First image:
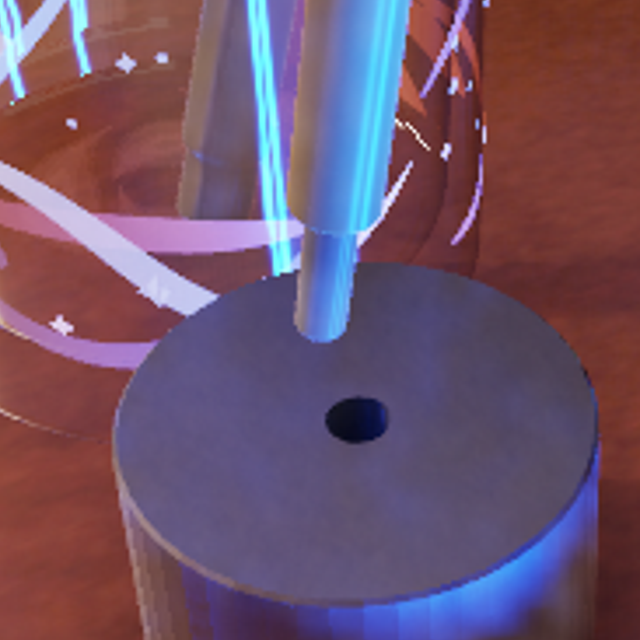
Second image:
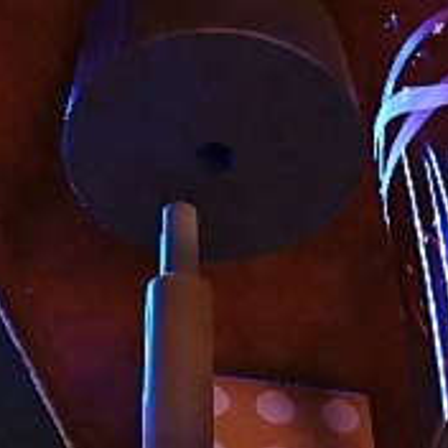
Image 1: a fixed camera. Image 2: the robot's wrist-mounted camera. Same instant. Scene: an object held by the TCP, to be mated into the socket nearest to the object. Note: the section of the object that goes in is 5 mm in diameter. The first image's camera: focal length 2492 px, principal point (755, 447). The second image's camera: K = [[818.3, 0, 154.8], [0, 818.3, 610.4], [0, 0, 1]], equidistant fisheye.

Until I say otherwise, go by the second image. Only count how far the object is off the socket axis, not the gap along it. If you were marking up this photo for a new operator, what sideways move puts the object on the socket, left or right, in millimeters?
Right, 5.2 mm
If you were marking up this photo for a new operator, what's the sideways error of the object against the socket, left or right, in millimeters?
Left, 5.2 mm
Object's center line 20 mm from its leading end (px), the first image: (339, 157)
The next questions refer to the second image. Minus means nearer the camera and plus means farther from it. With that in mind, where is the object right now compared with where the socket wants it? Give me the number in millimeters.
-4.5 mm
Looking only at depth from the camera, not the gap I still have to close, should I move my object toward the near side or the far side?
Toward the far side.
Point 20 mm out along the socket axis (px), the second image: (216, 237)
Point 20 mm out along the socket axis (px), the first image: (347, 274)
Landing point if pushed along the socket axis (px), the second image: (181, 136)
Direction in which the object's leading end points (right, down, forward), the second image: [0.02, -0.98, 0.22]
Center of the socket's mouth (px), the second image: (214, 158)
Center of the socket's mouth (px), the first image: (358, 419)
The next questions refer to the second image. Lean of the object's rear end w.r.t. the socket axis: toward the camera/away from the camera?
Away
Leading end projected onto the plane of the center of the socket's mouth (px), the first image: (332, 465)
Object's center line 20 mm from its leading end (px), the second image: (179, 324)
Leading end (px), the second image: (180, 210)
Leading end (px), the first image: (320, 326)
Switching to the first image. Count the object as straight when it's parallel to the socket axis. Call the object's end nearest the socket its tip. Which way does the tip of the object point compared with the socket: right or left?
Left
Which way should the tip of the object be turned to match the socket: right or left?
Right
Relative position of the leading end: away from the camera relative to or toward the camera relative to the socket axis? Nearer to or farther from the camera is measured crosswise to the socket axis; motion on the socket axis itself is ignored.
Toward
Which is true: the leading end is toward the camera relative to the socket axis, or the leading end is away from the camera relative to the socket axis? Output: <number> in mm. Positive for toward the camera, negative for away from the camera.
6.2
